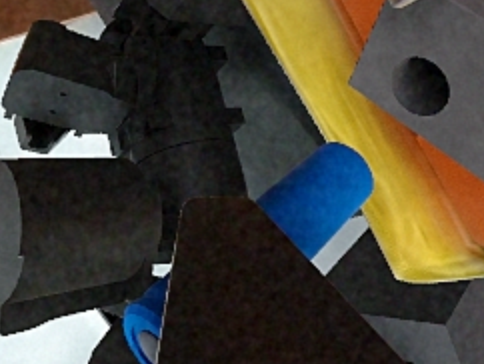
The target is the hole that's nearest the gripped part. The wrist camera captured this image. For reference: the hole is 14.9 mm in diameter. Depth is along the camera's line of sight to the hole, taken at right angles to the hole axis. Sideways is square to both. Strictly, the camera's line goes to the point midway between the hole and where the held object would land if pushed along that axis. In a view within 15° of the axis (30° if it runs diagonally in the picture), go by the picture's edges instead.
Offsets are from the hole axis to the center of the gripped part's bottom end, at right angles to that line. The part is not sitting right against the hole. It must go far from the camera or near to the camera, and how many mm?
Near to the camera, by 8.0 mm.
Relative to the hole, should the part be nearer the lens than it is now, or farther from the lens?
Nearer
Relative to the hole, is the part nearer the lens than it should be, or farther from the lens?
Farther
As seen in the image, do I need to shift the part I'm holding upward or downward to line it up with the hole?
upward
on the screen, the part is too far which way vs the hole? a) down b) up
a
